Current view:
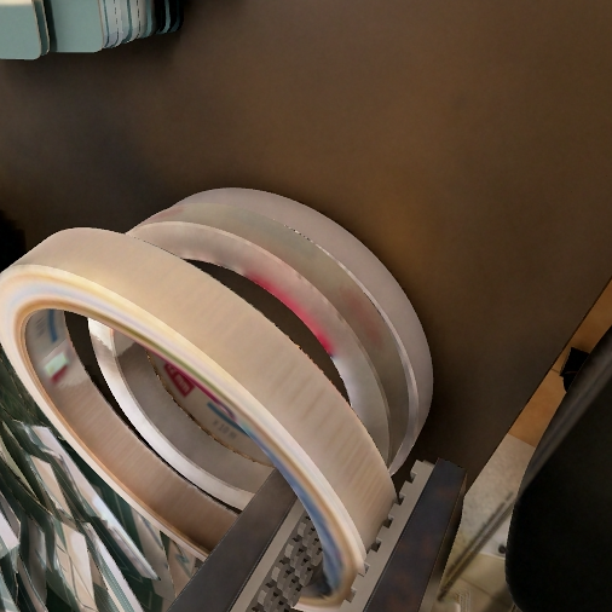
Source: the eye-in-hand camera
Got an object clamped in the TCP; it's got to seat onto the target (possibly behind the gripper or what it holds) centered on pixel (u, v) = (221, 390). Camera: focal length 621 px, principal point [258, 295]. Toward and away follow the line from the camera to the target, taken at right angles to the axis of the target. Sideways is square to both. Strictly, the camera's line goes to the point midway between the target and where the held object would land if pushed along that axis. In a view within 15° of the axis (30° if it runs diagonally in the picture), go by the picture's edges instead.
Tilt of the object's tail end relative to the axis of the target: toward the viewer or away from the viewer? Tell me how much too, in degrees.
11.1° away
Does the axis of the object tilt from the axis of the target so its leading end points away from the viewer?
no
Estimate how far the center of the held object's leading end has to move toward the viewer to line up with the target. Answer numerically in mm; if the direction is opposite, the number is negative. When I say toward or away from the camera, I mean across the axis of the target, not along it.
-20.5
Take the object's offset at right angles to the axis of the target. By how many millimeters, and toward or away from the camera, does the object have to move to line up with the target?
20.5 mm away from the camera.
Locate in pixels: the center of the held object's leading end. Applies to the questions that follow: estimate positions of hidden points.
[197, 415]
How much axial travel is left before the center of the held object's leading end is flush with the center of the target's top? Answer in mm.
23.8 mm
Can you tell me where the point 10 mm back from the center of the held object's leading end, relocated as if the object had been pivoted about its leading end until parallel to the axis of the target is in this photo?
[168, 447]
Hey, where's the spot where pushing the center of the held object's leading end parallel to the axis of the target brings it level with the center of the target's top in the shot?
[255, 352]
